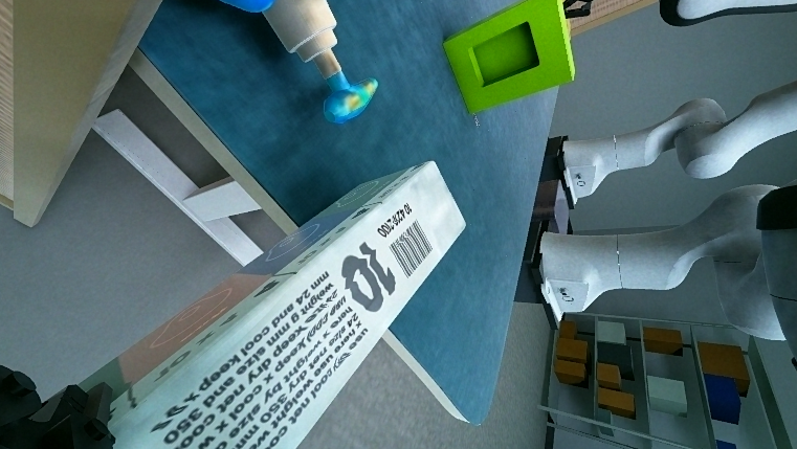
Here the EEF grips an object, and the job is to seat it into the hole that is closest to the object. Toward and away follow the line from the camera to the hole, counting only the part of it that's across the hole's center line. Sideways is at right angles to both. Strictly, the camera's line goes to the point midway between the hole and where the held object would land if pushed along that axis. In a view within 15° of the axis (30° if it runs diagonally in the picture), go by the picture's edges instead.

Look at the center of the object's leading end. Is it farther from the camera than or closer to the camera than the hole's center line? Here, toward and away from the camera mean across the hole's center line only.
Farther
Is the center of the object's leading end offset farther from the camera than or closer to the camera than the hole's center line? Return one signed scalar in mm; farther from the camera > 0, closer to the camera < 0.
8
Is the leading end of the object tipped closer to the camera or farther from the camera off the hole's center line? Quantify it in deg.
Farther, 2.7°
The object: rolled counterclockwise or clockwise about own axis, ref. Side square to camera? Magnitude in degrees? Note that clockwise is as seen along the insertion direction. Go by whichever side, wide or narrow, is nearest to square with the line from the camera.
Clockwise, 22.0°
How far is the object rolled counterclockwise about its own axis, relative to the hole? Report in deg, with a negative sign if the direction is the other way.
5.8
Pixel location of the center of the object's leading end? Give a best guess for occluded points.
(411, 202)
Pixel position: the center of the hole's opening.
(502, 57)
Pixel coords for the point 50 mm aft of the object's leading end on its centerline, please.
(367, 242)
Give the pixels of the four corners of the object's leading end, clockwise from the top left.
(363, 183), (437, 158), (467, 225), (392, 234)
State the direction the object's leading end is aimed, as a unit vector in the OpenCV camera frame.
[0.55, -0.54, 0.64]
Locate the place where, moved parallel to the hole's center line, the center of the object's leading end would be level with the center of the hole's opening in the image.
(497, 62)
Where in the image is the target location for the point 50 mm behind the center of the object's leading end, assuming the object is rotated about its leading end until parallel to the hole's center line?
(379, 254)
